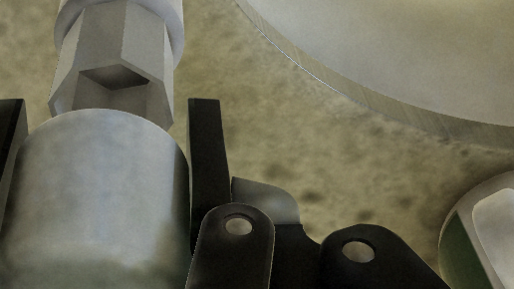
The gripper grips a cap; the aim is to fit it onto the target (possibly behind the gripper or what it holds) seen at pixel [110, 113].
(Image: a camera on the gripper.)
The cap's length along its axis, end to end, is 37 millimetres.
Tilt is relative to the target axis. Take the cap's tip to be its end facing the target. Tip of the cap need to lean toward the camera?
No

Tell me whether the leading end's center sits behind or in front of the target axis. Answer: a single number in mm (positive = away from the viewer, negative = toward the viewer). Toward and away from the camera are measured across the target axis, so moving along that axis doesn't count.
-4

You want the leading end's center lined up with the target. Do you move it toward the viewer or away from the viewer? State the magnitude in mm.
4 mm away
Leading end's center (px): (102, 171)
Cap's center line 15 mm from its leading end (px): (96, 225)
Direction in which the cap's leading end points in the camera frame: [0.01, -0.50, 0.87]
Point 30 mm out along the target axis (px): (100, 193)

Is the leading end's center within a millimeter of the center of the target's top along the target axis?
No
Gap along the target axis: 28 mm
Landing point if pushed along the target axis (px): (111, 97)
